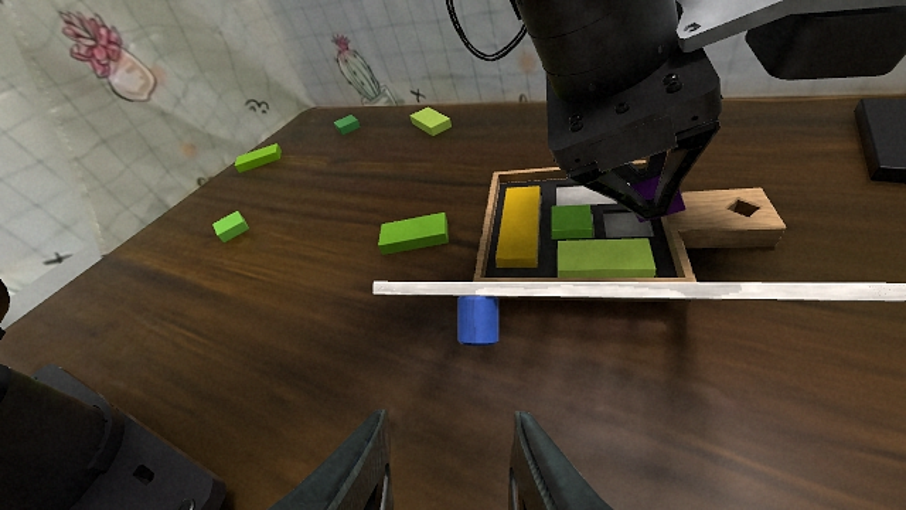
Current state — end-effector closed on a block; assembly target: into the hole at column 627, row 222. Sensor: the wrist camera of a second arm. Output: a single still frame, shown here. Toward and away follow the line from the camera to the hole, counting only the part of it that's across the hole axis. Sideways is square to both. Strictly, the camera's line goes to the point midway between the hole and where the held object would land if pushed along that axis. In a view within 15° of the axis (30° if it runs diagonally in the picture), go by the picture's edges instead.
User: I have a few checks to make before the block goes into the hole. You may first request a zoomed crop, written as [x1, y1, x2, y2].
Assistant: [550, 130, 730, 310]
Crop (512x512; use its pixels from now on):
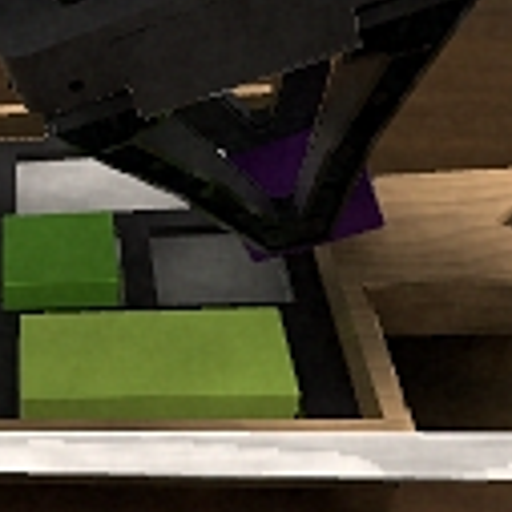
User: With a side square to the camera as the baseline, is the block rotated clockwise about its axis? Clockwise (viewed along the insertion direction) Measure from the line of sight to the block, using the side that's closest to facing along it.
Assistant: Yes
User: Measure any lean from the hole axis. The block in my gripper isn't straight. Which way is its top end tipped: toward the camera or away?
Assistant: Toward the camera.
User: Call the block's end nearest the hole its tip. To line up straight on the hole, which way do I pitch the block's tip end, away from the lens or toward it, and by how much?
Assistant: Toward the lens, 14°
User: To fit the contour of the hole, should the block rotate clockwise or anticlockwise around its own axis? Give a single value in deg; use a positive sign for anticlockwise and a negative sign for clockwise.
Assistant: 1
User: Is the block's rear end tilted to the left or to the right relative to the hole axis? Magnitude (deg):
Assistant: Left, 21°
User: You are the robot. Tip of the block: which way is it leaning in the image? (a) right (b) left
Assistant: a
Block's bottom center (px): (307, 203)
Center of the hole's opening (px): (217, 262)
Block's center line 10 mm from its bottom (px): (295, 176)
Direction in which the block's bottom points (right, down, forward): [0.60, 0.53, 0.60]
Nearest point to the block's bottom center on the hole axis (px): (224, 211)
